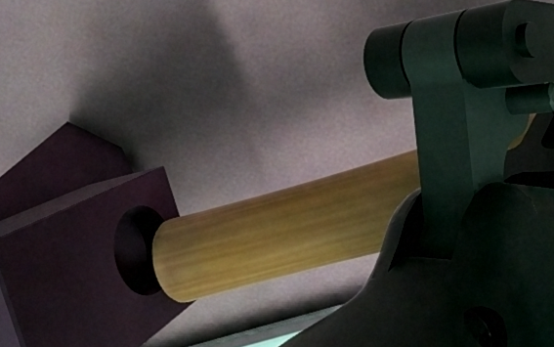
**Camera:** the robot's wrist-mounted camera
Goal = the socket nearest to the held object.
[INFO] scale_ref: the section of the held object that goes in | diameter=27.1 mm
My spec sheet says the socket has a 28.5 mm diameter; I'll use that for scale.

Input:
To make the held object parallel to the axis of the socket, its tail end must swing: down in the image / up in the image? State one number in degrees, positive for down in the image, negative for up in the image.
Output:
3.9
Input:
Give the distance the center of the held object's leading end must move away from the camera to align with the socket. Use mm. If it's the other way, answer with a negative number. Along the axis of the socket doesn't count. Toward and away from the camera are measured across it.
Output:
-8
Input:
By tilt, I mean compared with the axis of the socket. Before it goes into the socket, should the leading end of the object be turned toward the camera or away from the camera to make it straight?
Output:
away
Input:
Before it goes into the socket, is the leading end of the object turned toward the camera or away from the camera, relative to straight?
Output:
toward
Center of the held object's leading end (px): (174, 261)
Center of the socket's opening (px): (145, 249)
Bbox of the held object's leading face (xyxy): [149, 221, 196, 303]
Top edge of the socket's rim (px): (139, 205)
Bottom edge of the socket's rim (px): (151, 295)
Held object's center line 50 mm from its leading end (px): (313, 224)
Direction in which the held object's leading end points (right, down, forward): [-0.91, 0.29, 0.28]
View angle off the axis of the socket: 50.2°
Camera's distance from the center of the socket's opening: 22.1 cm
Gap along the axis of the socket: 4 mm
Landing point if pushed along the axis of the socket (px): (163, 263)
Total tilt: 7.1°
